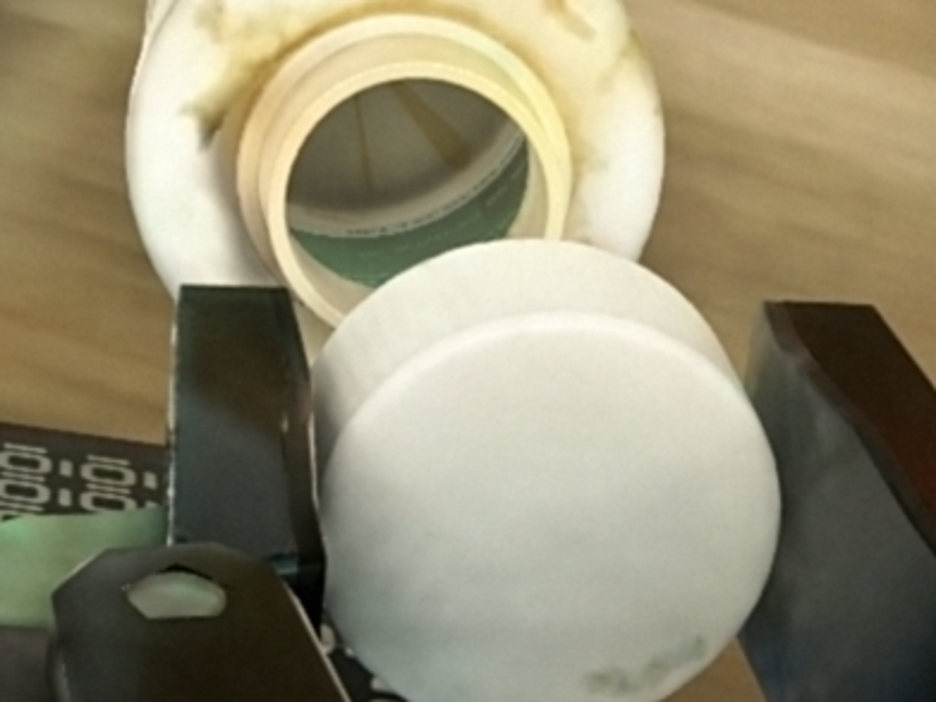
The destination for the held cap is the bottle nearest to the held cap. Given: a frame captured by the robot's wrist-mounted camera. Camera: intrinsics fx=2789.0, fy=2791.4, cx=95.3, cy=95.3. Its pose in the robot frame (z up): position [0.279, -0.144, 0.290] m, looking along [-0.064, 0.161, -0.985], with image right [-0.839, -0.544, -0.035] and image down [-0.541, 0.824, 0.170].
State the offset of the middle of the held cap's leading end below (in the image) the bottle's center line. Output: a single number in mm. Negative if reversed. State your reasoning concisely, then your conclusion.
Leading end at (514, 447), bottle at (416, 208)
Gap along the axis ≈ 33.1 mm
Pushed straight on, it lands at (462, 312)
Its miss has a component of 103.8 px toward the bottom of the picture
Scale that way ≈ 13.62 px/mm
Offset = 103.8 / 13.62 = 7.6 mm
=> +7.6

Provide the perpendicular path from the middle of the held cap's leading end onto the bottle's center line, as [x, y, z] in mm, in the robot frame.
[7.1, -4.5, 0.0]

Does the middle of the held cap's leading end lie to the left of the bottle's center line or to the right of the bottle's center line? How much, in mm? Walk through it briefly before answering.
Leading end at (514, 447), bottle at (416, 208)
Gap along the axis ≈ 33.1 mm
Pushed straight on, it lands at (462, 312)
Its miss has a component of 48.5 px right
Scale that way ≈ 14.0 px/mm
Offset = 48.5 / 14.0 = 3.5 mm
=> 3.5 mm right

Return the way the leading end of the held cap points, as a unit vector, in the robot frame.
[0.13, -0.10, -0.99]

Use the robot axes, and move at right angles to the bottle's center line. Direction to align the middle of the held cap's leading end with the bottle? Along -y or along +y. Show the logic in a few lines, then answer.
Move right ≈ -3.5 mm, along [-0.84, -0.54, 0.00]
Move toward the bottom of the picture ≈ -7.6 mm, along [-0.54, 0.84, 0.00]
y: -3.5 × -0.54 + -7.6 × 0.84 = -4.5 mm
=> -y

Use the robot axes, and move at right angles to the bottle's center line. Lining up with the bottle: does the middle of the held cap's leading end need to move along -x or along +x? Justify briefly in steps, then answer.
Move right ≈ -3.5 mm, along [-0.84, -0.54, 0.00]
Move toward the bottom of the picture ≈ -7.6 mm, along [-0.54, 0.84, 0.00]
x: -3.5 × -0.84 + -7.6 × -0.54 = 7.0 mm
=> +x

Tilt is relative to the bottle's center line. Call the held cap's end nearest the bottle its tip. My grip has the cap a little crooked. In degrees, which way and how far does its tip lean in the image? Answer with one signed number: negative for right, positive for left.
3°

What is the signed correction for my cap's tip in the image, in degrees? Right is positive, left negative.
3°

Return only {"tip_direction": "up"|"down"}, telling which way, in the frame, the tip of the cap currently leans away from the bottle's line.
{"tip_direction": "up"}
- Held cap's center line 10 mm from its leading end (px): (542, 525)
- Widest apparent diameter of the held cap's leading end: 457 px
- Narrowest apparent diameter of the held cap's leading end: 404 px
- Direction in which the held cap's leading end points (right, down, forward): [-0.02, -0.32, 0.95]
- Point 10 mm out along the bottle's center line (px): (427, 239)
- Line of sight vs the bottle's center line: 13 degrees
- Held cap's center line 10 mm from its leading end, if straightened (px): (534, 499)
